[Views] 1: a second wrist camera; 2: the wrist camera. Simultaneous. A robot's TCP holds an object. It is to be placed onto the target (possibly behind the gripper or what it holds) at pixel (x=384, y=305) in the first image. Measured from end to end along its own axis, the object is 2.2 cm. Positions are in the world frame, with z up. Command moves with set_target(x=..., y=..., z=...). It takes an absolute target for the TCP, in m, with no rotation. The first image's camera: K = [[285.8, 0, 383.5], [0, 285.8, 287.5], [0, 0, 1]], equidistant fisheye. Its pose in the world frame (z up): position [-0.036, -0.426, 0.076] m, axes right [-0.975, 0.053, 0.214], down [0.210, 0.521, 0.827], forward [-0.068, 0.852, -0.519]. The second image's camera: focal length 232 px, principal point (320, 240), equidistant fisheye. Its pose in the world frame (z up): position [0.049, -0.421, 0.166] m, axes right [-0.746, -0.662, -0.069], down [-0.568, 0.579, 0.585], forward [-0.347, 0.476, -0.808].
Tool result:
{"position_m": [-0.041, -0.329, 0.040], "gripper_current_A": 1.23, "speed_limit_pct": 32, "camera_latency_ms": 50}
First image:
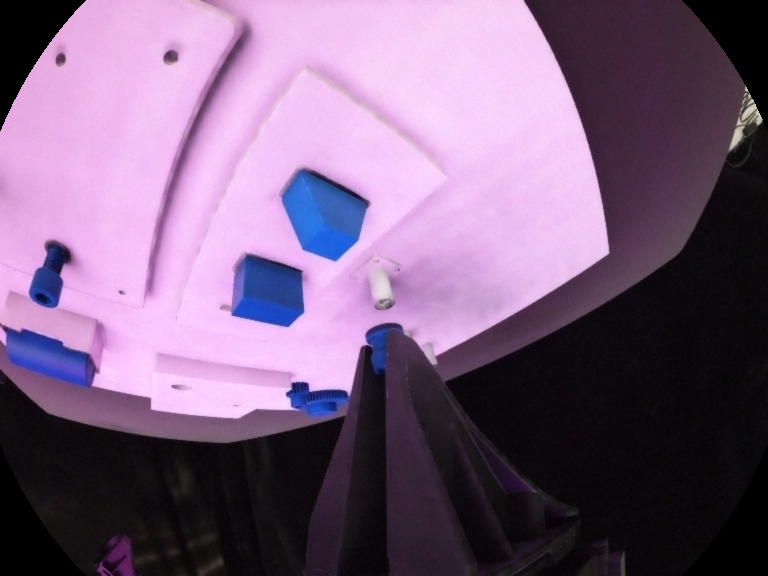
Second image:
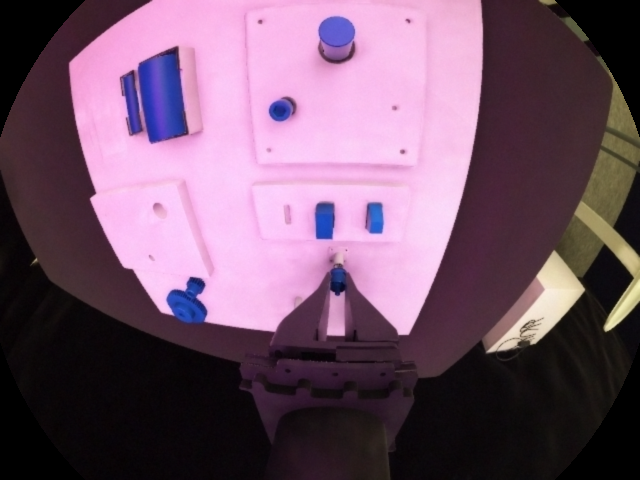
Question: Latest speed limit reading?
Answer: 32%
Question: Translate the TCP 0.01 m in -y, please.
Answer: set_target(x=-0.041, y=-0.339, z=0.040)
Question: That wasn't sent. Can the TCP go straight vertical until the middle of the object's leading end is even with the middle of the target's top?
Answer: set_target(x=-0.041, y=-0.329, z=0.028)
